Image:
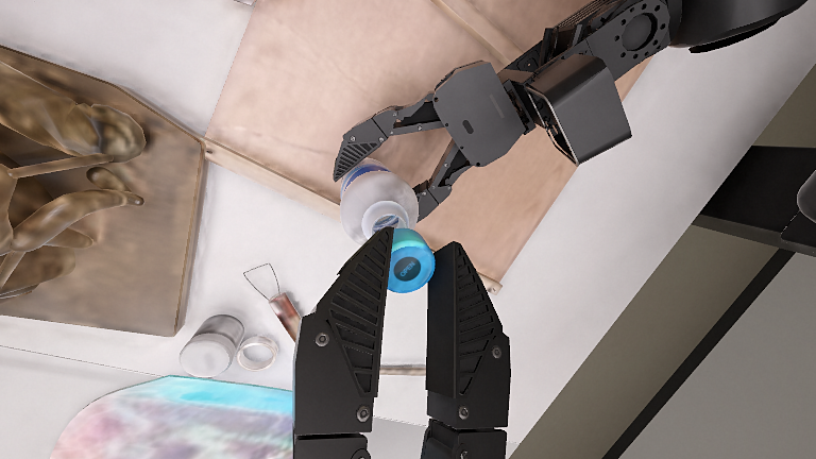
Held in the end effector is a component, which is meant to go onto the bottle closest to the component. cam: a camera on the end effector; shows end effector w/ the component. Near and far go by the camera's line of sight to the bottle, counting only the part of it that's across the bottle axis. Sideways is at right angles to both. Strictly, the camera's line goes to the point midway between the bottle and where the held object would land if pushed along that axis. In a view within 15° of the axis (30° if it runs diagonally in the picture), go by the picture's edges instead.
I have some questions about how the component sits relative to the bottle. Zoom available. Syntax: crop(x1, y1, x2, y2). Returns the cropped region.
crop(330, 190, 440, 300)
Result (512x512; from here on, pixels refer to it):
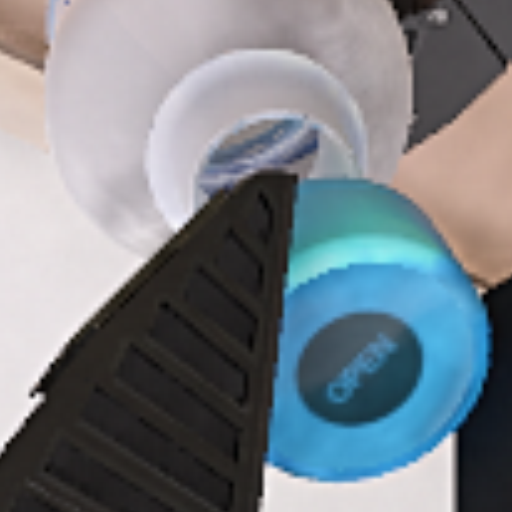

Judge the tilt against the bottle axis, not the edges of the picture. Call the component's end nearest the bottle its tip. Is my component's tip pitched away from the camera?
No.
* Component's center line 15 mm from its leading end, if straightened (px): (352, 352)

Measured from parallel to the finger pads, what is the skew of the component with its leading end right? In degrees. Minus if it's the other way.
-1
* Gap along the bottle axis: 30.2 mm
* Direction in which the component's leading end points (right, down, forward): [-0.25, -0.38, 0.89]
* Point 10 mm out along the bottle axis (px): (288, 218)
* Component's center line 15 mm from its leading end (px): (355, 360)
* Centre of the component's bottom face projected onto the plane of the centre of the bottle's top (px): (283, 208)
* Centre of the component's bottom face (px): (325, 296)

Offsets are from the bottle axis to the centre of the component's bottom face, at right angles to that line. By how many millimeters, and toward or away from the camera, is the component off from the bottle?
2.6 mm away from the camera.

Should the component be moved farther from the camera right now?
No
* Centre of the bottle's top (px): (276, 193)
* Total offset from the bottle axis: 2.6 mm
